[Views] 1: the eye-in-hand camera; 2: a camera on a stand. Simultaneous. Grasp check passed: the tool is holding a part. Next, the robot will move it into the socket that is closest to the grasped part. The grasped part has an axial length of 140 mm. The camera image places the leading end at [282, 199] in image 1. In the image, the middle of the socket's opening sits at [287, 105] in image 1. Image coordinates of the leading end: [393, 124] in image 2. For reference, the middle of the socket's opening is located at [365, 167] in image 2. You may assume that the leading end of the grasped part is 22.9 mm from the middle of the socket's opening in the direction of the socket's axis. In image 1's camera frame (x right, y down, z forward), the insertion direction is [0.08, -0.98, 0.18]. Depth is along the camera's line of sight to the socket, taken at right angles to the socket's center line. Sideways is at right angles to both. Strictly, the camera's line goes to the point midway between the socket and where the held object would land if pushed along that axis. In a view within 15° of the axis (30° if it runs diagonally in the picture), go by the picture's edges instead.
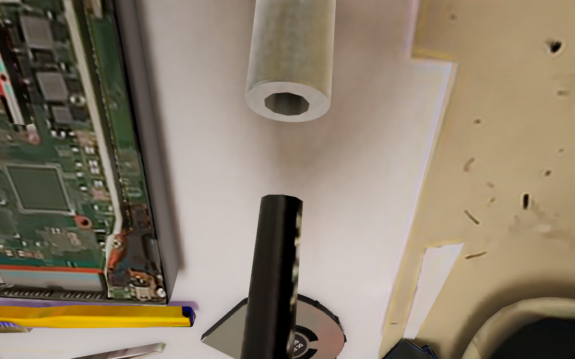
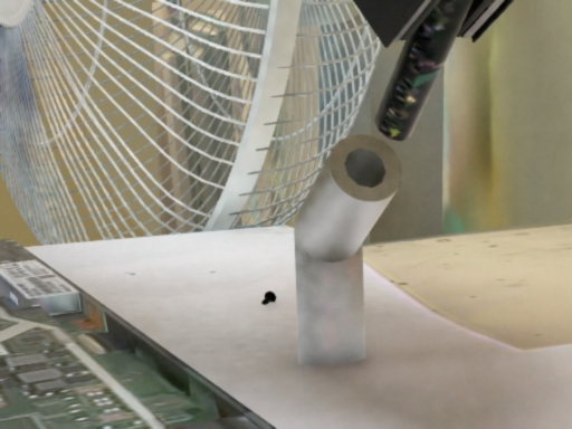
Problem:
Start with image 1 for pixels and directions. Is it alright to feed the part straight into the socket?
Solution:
Not yet. Swing the part's tail end 6° away from the viewer, pivoting on its leading end. Shift the part 0.7 mm to the left. Then slide it straight in.
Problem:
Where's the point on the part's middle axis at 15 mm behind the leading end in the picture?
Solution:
[276, 270]
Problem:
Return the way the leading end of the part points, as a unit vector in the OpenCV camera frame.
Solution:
[0.09, -0.96, 0.28]
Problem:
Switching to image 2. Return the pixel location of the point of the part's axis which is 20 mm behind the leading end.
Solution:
[414, 76]
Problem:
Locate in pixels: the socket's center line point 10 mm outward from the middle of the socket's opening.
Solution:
[376, 149]
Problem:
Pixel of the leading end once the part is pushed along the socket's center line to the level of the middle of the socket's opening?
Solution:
[368, 166]
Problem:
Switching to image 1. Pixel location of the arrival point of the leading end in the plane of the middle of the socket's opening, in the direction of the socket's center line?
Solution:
[290, 104]
